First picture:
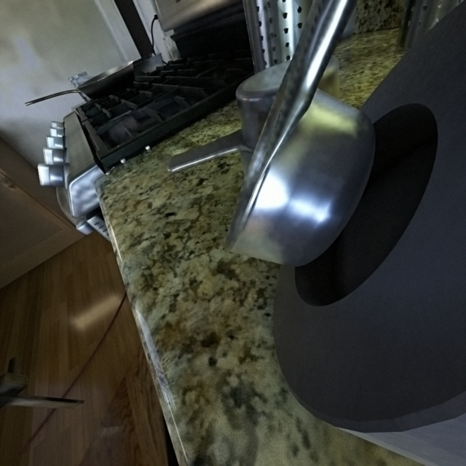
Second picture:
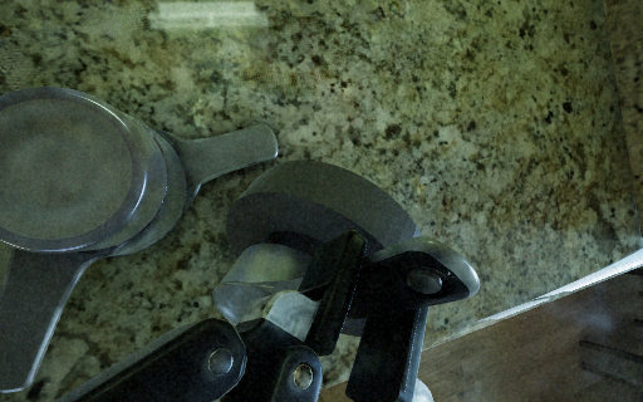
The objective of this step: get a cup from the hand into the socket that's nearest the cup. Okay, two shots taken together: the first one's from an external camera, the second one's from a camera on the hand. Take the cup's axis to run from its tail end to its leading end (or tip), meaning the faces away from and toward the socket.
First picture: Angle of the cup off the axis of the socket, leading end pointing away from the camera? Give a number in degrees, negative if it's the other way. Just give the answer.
7

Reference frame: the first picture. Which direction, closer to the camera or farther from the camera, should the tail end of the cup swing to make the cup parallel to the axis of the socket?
farther

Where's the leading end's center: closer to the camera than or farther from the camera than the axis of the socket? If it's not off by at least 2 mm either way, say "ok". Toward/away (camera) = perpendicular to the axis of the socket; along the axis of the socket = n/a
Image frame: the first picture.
farther

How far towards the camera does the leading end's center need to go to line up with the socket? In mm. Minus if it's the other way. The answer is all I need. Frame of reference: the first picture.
8.2

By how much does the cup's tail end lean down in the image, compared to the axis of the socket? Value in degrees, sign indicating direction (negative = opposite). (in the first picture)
1
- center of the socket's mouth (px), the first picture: (338, 211)
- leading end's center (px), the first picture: (317, 196)
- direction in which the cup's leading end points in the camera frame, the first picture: [0.95, 0.32, 0.08]
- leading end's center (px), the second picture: (290, 276)
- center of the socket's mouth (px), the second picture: (310, 275)
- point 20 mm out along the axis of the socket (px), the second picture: (291, 306)
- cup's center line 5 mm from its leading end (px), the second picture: (286, 284)
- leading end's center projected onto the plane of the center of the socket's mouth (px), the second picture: (296, 266)
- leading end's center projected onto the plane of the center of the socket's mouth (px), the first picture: (333, 202)
